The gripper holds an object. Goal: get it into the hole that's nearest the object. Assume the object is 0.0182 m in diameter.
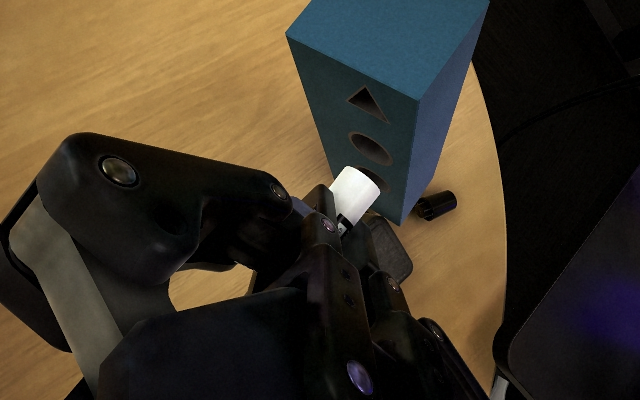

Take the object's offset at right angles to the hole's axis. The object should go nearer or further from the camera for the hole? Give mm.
Further, 4 mm.
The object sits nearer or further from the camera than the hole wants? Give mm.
Nearer, 4 mm.
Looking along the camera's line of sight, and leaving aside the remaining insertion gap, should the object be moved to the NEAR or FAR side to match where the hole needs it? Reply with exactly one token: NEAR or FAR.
FAR
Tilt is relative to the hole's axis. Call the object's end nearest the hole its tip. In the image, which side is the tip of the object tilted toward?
Right
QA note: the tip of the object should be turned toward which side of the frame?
Left
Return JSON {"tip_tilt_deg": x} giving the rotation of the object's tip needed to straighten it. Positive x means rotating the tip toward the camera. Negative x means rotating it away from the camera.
{"tip_tilt_deg": -2}
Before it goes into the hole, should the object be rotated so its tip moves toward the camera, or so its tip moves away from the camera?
It should be rotated so its tip moves away from the camera.
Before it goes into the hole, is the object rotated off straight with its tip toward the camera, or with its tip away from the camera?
It's rotated with its tip toward the camera.
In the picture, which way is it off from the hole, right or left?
right
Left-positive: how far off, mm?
-5 mm
